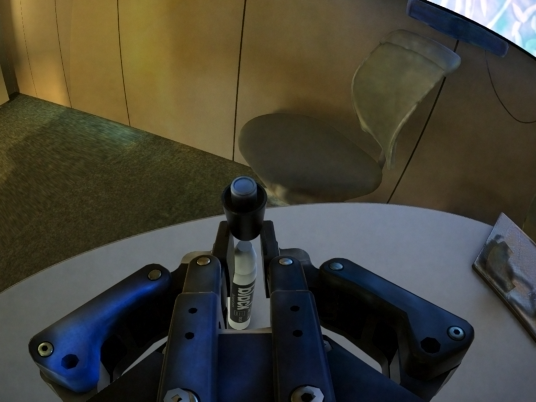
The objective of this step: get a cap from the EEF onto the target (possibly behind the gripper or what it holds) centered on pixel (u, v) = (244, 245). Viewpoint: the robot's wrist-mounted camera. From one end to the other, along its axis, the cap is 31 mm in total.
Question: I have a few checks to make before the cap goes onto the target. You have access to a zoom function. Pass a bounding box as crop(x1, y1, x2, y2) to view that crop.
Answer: crop(200, 170, 310, 280)
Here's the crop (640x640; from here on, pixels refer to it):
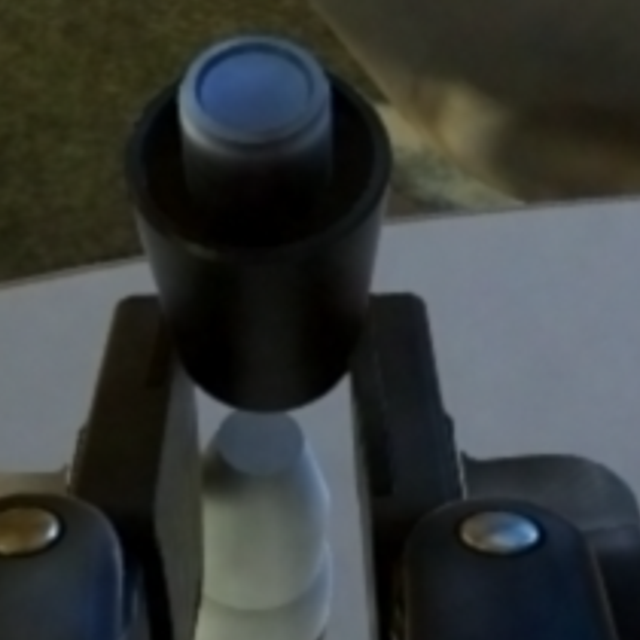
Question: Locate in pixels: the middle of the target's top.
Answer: (260, 439)
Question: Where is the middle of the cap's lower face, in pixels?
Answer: (267, 336)
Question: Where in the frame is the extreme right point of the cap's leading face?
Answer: (361, 340)
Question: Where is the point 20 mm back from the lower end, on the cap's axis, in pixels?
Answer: (259, 184)
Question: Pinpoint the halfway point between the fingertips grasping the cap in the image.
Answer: (273, 387)
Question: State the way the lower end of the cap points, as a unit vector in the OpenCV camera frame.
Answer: [-0.03, 0.63, 0.78]
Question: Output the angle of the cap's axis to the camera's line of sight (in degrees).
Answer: 33
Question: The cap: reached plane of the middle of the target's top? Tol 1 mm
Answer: No
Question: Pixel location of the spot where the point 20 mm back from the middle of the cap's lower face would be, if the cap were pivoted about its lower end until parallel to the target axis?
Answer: (283, 158)
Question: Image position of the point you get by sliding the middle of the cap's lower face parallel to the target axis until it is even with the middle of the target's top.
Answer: (257, 457)
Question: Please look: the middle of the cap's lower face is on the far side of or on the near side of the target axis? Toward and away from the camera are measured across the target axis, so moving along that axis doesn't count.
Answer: Near side
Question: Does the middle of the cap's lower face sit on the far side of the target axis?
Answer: No
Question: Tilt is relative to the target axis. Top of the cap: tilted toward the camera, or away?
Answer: Toward
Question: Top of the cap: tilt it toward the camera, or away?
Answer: Away
